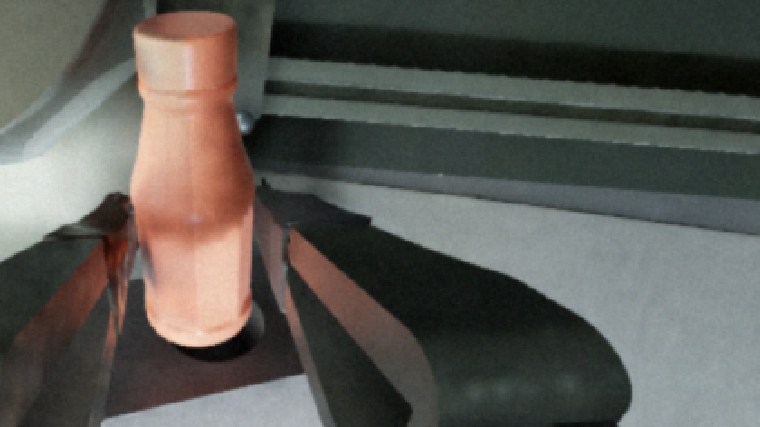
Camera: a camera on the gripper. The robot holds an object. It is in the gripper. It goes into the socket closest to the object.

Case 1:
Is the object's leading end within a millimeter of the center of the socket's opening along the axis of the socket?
No
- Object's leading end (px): (198, 308)
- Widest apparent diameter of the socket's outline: 100 px
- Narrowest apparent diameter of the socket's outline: 75 px
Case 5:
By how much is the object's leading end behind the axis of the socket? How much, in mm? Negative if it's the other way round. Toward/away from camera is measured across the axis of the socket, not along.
-5.1
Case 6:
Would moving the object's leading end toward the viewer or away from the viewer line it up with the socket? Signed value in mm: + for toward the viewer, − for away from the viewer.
-5.1
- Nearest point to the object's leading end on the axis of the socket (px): (213, 294)
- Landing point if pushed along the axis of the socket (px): (199, 334)
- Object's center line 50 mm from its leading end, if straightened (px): (190, 148)
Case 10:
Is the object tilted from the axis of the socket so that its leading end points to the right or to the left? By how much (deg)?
0°
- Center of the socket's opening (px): (213, 321)
